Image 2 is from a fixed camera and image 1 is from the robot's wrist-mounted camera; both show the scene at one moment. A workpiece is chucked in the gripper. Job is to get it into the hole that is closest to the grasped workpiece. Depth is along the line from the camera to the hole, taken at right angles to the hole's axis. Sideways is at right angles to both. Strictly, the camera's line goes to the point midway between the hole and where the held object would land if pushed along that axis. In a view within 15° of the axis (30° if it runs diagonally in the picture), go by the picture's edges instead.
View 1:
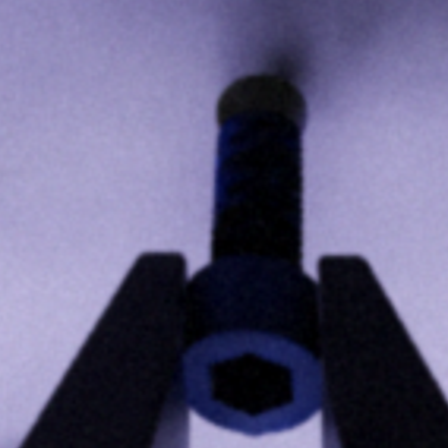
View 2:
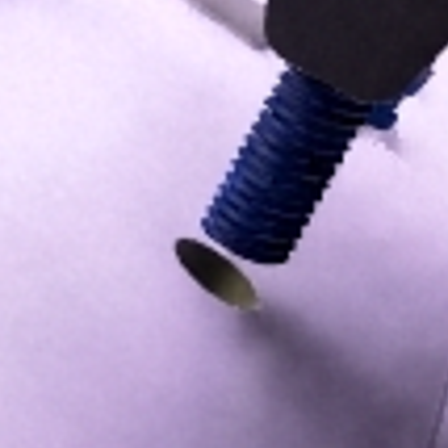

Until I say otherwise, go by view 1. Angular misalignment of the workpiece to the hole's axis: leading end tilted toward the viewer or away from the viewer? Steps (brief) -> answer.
If it were straight, the workpiece would be seen about 34° from end-on
It's seen about 43° from end-on
Its back end leans 43 - 34 = 9° away from the viewer, so its leading end points toward the viewer
So: toward
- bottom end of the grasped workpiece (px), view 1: [259, 137]
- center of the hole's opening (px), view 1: [262, 114]
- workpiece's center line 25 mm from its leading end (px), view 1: [251, 349]
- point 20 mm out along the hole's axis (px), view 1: [257, 243]
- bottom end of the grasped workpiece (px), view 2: [242, 242]
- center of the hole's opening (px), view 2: [217, 272]
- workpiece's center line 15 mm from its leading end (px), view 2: [319, 101]
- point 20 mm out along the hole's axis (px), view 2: [353, 107]
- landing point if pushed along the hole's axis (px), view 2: [217, 272]
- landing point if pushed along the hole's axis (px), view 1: [260, 114]
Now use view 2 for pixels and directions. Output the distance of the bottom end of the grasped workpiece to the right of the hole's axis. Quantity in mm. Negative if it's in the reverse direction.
0.0
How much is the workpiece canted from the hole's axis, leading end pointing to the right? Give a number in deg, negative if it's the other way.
9
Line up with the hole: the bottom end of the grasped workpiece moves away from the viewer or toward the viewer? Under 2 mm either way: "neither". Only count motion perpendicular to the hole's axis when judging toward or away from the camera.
neither
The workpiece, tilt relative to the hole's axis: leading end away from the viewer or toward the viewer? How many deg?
toward, 1°
